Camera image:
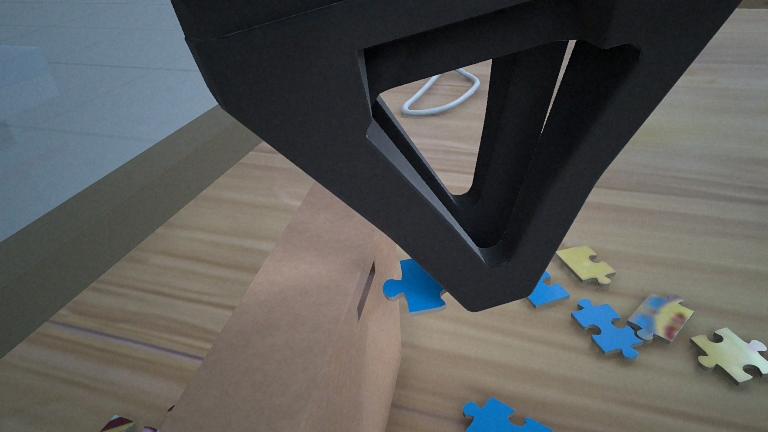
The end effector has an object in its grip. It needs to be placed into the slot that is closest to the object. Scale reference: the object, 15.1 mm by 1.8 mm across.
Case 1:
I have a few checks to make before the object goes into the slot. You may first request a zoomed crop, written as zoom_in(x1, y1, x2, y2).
zoom_in(350, 220, 460, 330)
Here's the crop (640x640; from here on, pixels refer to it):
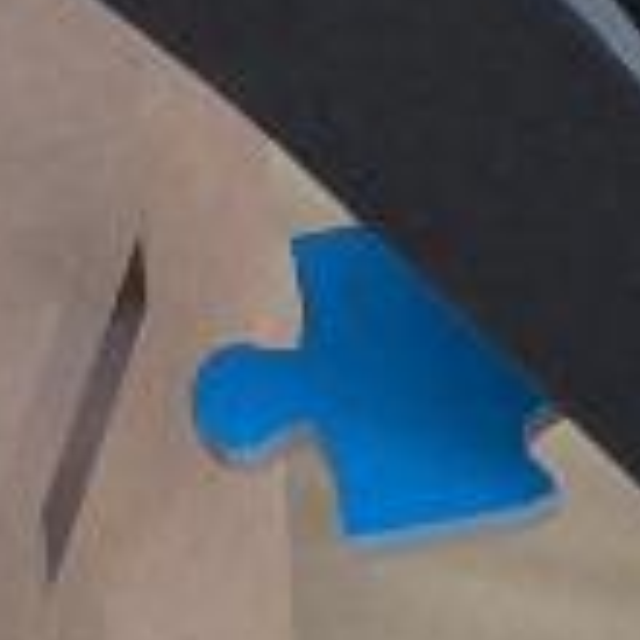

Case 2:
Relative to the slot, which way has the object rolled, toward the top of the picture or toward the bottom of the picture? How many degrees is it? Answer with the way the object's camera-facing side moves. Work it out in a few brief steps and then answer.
Across its leading end, its midline runs from [186, 367] to [200, 467]
Matched to the slot, that would run from [188, 377] to [198, 458]
So it's rolled about 12° toward the bottom of the picture
Answer: down, 12°

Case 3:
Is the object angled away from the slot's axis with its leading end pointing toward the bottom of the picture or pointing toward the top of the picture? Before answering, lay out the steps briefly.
Leading end at [193, 417]
10 mm back along its center line: [444, 370]
If it were straight, that would be at [446, 440]
The difference has a component of 69.0 px toward the top of the picture
At about 25.91 px/mm, that's 69.0 / 25.91 = 2.7 mm
Its tail end leans asin(2.7 / 10) = 16° that way, so its leading end points toward the bottom of the picture
Answer: down

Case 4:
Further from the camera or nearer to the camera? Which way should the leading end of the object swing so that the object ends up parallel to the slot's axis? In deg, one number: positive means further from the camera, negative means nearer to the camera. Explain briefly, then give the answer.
If it were straight, the object would be seen about 79° from end-on
It's seen about 87° from end-on
Its tail end leans 87 - 79 = 8° further from the camera, so its leading end points nearer to the camera
Answer: 8

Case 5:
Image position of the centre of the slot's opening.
[98, 401]

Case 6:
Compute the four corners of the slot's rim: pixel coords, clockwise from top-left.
[141, 228], [147, 304], [50, 592], [41, 512]

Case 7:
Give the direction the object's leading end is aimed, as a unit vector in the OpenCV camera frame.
[-0.98, 0.18, 0.02]

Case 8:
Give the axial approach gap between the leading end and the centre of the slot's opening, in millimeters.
3.9 mm

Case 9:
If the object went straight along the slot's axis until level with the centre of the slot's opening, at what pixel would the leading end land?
[96, 408]
